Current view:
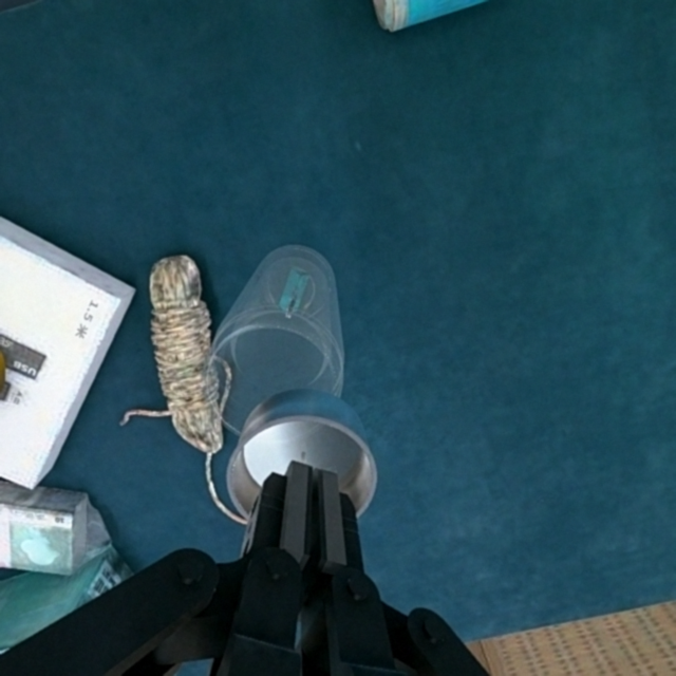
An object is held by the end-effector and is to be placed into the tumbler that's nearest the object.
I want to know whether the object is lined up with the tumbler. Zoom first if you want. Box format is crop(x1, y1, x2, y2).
crop(150, 280, 510, 640)
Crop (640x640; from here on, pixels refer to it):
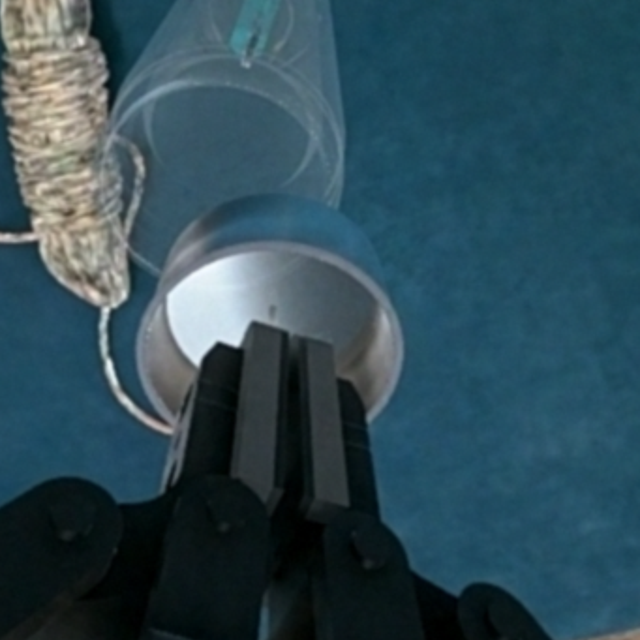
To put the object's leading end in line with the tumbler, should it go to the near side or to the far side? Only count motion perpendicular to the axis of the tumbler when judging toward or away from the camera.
Near side
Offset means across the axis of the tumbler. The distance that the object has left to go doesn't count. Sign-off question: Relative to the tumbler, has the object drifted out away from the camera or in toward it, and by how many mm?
Out away from the camera, 6 mm
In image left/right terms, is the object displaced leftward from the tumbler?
No
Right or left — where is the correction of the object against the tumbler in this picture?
Left
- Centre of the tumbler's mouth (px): (217, 189)
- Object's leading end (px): (273, 291)
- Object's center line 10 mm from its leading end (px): (272, 320)
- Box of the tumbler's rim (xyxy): [106, 87, 325, 281]
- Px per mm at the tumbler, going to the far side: 3.6
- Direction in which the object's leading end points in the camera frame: [-0.05, -0.36, 0.93]
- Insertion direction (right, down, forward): [-0.03, -0.36, 0.93]
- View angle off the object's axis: 34.7°
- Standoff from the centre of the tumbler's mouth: 32 mm
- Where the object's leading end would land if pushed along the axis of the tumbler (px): (278, 218)
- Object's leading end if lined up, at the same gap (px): (201, 258)
